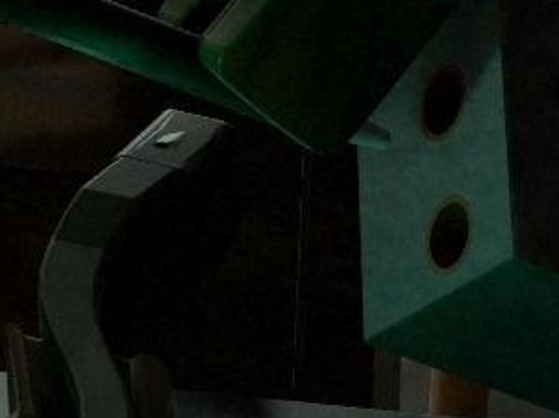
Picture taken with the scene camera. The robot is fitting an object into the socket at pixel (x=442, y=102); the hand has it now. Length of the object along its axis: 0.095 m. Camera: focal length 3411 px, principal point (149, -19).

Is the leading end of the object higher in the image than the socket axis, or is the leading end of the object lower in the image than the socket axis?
Lower

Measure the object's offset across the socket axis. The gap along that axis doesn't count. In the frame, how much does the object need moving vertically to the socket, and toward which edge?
6.9 mm, toward the top edge

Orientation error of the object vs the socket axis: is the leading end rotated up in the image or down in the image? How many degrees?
1 degree up

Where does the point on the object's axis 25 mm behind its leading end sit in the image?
(227, 78)

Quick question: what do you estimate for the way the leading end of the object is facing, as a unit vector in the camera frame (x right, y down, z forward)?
[0.81, 0.32, 0.49]

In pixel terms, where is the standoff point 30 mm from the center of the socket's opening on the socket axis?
(256, 26)

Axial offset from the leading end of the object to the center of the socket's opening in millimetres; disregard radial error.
6.1 mm

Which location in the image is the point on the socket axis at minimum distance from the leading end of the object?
(405, 87)

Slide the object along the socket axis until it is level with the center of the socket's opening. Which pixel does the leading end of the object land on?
(423, 154)
